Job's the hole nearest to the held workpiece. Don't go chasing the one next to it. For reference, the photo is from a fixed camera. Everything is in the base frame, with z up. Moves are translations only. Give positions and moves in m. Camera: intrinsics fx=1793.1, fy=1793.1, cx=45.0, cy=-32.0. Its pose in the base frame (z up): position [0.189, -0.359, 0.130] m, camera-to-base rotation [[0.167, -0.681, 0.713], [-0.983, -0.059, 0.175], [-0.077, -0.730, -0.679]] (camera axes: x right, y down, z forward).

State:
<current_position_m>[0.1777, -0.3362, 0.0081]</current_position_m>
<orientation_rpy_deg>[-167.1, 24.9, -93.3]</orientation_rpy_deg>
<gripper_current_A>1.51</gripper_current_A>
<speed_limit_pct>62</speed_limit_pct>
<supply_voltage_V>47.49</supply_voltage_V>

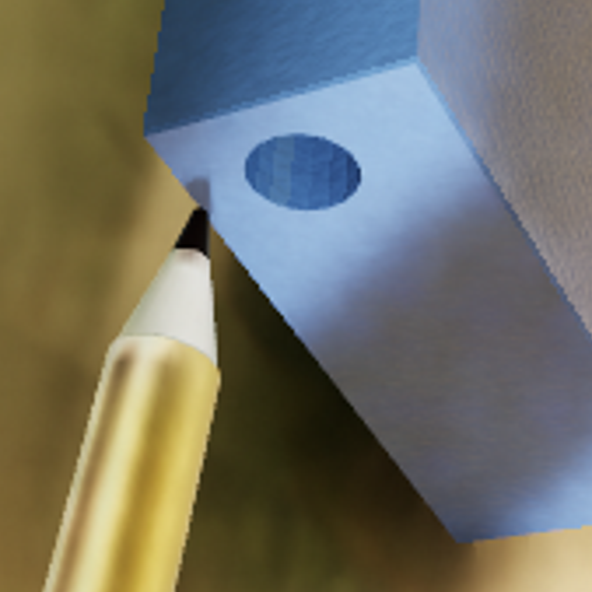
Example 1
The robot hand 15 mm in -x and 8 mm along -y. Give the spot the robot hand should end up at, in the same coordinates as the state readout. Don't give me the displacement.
[0.1627, -0.3442, 0.0081]

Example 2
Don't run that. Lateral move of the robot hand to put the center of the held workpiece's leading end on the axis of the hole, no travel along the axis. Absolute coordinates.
[0.1777, -0.3438, 0.0074]
